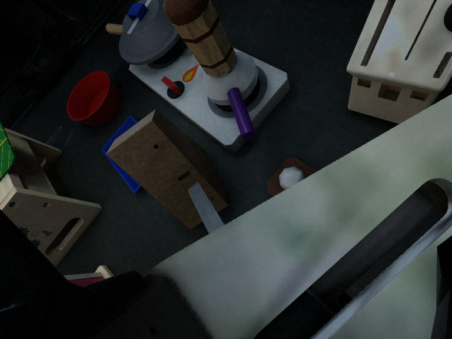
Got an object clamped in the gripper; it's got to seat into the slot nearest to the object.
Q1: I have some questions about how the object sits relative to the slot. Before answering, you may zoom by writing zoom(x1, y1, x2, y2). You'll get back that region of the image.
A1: zoom(130, 140, 230, 240)
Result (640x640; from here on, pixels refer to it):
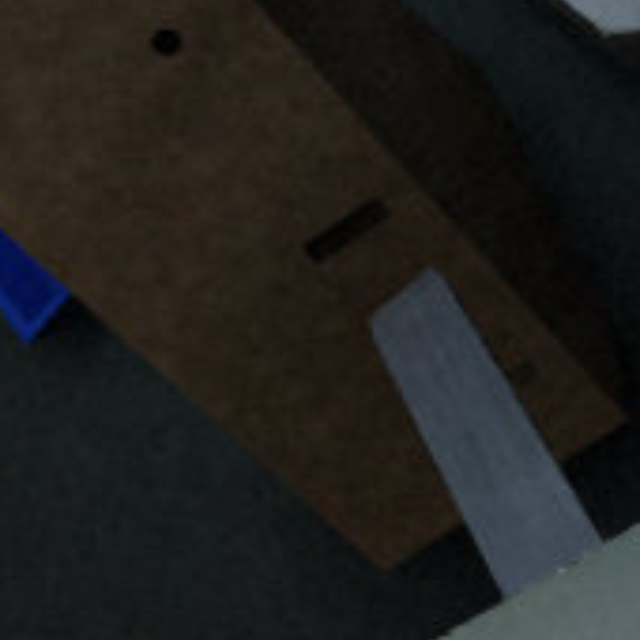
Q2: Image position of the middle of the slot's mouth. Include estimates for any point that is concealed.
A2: (346, 231)
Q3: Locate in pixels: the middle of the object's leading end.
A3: (402, 293)
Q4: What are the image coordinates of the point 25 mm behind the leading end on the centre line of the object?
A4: (453, 386)
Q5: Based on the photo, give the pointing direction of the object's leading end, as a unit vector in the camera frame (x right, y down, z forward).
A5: [-0.40, -0.46, 0.79]
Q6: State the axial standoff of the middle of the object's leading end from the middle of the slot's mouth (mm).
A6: 32
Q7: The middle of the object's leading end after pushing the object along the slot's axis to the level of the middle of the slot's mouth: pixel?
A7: (395, 187)
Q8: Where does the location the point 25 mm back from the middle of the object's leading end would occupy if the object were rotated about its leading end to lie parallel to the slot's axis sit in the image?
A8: (408, 394)
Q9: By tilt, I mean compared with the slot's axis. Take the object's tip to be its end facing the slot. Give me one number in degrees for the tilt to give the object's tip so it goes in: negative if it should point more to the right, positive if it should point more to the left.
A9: -14°
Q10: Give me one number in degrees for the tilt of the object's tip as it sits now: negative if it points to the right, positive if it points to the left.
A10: +14°
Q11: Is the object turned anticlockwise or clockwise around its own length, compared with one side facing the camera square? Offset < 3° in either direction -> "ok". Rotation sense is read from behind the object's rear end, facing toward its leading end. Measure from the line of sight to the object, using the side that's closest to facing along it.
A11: anticlockwise
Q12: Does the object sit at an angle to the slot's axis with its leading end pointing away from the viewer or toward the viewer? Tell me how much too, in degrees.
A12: 1° away
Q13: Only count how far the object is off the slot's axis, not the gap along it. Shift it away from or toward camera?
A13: Away
